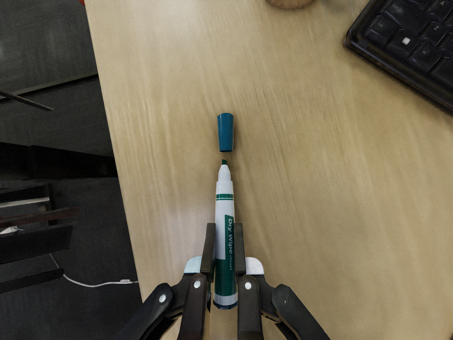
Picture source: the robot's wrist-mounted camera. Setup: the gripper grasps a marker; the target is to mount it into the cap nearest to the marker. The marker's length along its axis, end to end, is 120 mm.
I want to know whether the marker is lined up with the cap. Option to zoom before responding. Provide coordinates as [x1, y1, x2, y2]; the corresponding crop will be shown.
[170, 110, 270, 210]
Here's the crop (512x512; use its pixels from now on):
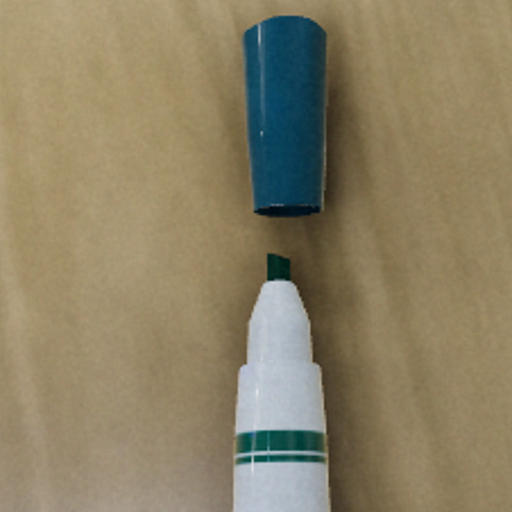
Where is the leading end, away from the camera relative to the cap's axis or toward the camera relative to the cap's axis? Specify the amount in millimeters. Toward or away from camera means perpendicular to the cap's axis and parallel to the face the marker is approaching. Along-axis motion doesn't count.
Unclear from this view: somewhere between 0.0 mm and 11.0 mm away. A closer look or another angle would help.
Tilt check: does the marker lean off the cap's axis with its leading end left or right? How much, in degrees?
right, 0.7°
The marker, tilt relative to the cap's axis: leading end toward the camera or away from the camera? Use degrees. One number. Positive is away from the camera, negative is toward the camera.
14.6
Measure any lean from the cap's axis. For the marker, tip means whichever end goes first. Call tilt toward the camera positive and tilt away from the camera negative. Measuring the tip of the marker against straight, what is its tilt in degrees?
-14.6°
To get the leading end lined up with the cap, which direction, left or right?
right
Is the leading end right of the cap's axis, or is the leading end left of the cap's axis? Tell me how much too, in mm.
left, 2.6 mm
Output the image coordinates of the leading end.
(276, 251)
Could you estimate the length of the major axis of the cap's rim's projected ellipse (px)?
65 px
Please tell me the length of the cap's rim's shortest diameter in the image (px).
12 px
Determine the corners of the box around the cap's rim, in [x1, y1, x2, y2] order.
[255, 204, 321, 216]
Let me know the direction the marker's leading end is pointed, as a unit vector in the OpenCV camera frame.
[-0.01, -0.95, 0.30]
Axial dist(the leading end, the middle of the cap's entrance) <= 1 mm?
no
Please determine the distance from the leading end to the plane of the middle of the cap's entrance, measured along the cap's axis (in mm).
7.4 mm
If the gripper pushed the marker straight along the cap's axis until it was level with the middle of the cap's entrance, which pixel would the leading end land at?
(275, 215)
